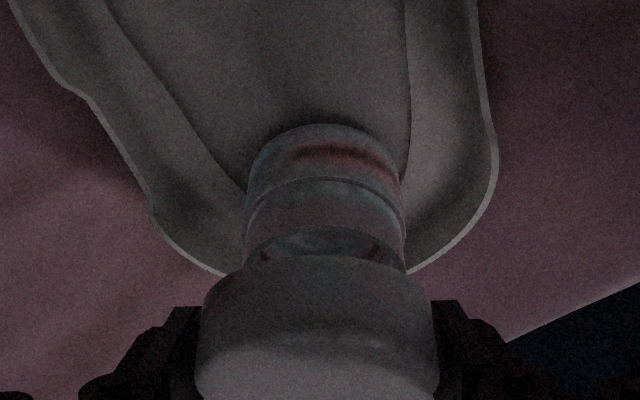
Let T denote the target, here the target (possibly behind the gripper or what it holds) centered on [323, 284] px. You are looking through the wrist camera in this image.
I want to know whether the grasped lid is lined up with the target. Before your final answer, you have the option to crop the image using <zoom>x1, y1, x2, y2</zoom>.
<zoom>150, 30, 520, 400</zoom>
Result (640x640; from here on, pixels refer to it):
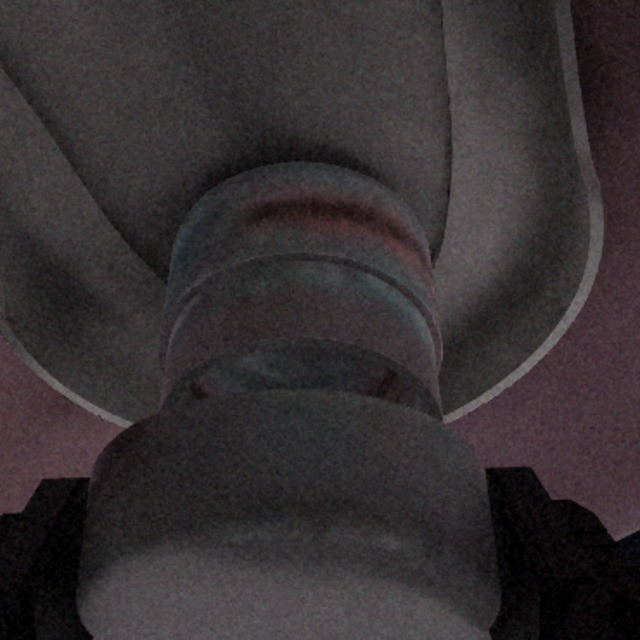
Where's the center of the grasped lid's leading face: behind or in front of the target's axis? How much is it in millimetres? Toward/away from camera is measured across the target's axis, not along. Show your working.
Leading end at (288, 491), target at (300, 440)
Gap along the axis ≈ 16.2 mm
Pushed straight on, it lands at (289, 405)
Its miss has a component of 34.7 px toward the viewer
Scale that way ≈ 4.19 px/mm
Offset = 34.7 / 4.19 = 8.3 mm
Answer: In front, 8.3 mm
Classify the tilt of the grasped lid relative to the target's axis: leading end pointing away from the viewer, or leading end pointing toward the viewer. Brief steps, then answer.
Leading end at (288, 491)
10 mm back along its center line: (288, 557)
If it were straight, that would be at (287, 551)
The difference has a component of 7.4 px away from the viewer
At about 4.2 px/mm, that's 7.4 / 4.2 = 1.8 mm
Its rear end leans asin(1.8 / 10) = 10° that way, so its leading end points toward the viewer
Answer: Toward
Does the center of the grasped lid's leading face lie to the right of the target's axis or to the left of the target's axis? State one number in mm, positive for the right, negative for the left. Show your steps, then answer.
Leading end at (288, 491), target at (300, 440)
Gap along the axis ≈ 16.2 mm
Pushed straight on, it lands at (289, 405)
Its miss has a component of 11.2 px to the left
Scale that way ≈ 6.41 px/mm
Offset = 11.2 / 6.41 = 1.7 mm
Answer: -1.7
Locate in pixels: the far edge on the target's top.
(299, 525)
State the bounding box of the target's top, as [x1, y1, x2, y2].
[159, 338, 443, 524]
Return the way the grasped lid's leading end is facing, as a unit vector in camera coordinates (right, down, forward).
[-0.01, -0.80, 0.60]
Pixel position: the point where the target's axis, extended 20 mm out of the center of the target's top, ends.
(300, 547)
